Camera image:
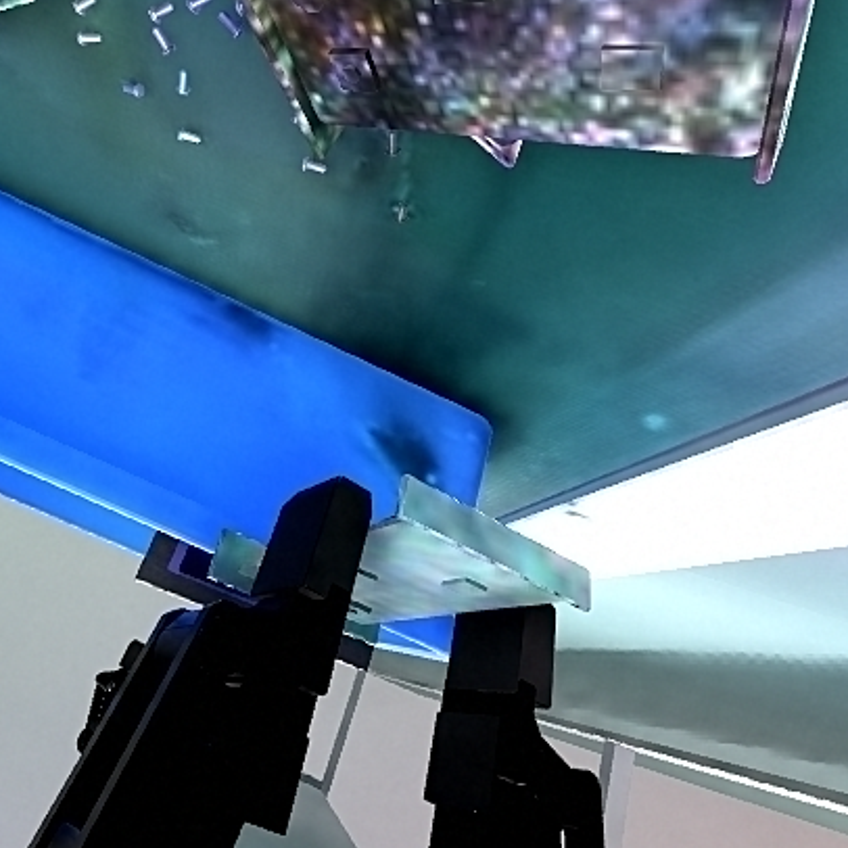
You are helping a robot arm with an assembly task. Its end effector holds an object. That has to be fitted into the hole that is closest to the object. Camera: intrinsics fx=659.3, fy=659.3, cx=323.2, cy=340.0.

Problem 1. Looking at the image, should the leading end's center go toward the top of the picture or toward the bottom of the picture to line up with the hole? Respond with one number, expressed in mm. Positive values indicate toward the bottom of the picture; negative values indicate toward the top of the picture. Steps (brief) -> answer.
Leading end at (299, 588), hole at (262, 578)
Gap along the axis ≈ 46.6 mm
Pushed straight in, it lands at (267, 591)
Its miss has a component of 12.1 px toward the bottom of the picture
Scale that way ≈ 3.65 px/mm
Offset = 12.1 / 3.65 = 3.3 mm
Final answer: -3.3
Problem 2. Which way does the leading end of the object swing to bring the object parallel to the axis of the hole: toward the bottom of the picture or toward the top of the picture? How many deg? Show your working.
Leading end at (299, 588)
50 mm back along its center line: (446, 557)
If it were straight, that would be at (364, 583)
The difference has a component of 28.0 px toward the top of the picture
At about 6.42 px/mm, that's 28.0 / 6.42 = 4.4 mm
Its tail end leans asin(4.4 / 50) = 5° that way, so its leading end points toward the bottom of the picture
Final answer: 5° up
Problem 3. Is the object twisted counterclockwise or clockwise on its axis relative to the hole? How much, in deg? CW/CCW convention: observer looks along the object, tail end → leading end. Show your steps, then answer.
Across its leading end, its midline runs from (293, 613) to (305, 564)
Matched to the hole, that would run from (292, 613) to (306, 565)
So it's rolled about 2° counterclockwise
Final answer: 2° counterclockwise
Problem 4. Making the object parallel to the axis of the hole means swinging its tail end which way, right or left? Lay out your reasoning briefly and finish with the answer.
Leading end at (299, 588)
50 mm back along its center line: (446, 557)
If it were straight, that would be at (364, 583)
The difference has a component of 89.8 px right
At about 5.72 px/mm, that's 89.8 / 5.72 = 15.7 mm
Its tail end leans asin(15.7 / 50) = 18° that way, so its leading end points left
Final answer: Left
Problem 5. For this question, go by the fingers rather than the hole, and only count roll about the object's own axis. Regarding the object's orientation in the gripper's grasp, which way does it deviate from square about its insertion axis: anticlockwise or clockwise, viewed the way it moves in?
Anticlockwise
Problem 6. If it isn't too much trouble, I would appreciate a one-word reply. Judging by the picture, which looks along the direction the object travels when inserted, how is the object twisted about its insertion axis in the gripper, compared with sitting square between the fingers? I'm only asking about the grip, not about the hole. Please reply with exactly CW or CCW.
CCW
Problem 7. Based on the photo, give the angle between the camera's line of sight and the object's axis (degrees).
31
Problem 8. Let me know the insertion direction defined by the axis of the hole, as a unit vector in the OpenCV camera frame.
[-0.24, 0.36, 0.90]
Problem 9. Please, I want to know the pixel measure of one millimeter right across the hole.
3.4
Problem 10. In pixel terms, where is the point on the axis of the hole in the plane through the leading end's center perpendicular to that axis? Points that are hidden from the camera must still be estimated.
(293, 573)
